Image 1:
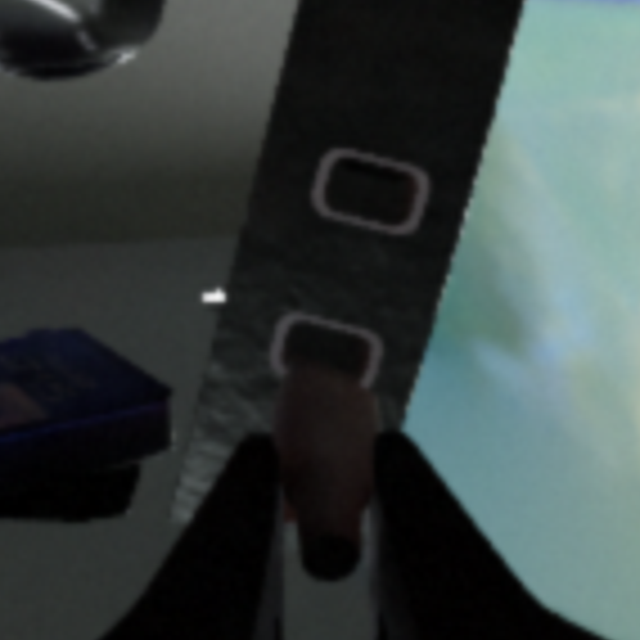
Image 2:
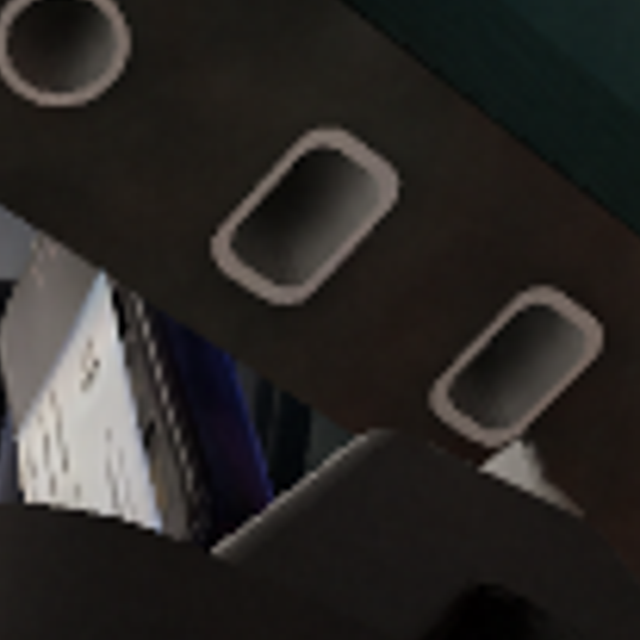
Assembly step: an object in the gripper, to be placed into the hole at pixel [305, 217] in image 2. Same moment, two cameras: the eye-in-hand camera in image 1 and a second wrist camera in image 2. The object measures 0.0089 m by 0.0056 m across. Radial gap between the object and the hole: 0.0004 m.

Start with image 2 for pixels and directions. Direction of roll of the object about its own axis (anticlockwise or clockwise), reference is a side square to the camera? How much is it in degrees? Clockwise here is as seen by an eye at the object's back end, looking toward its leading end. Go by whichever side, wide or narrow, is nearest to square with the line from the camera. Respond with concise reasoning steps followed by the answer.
Across its leading end, its midline runs from (439, 504) to (532, 439)
Square to the camera, that would run from (430, 489) to (541, 454)
So it's rolled about 23° anticlockwise
Final answer: 23° anticlockwise
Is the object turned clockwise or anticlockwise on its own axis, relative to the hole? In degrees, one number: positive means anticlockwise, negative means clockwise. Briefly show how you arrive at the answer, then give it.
Across its leading end, its midline runs from (439, 504) to (532, 439)
Matched to the hole, that would run from (445, 508) to (527, 434)
So it's rolled about 9° clockwise
Final answer: -9
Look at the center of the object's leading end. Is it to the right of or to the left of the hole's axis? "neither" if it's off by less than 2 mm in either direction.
right
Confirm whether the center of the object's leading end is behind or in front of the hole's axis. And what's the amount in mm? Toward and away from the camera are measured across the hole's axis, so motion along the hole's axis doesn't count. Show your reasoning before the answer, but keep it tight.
Image 2: leading end at (486, 472), hole at (305, 217)
Image 1: leading end at (324, 372), hole at (325, 353)
Let g be the gap along the axis, d the offset away from image 2's camera, and s the offset to the right in image 2
s ≈ 3.7 mm
In image 2 it looks 17.4 mm out along the axis: 0.52 g + 0.85 d - 0.02 s = 17.4
In image 1 it looks 1.8 mm out along the axis: 0.39 g - 0.79 d - 0.47 s = 1.8
Solving: g = 22.6 mm, d = 6.7 mm
Final answer: 6.7 mm behind
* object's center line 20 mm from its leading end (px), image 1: (327, 477)
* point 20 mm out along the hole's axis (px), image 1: (309, 431)
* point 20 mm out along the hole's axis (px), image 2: (378, 389)
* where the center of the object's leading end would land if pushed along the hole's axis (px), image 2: (395, 276)
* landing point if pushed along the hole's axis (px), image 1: (340, 290)
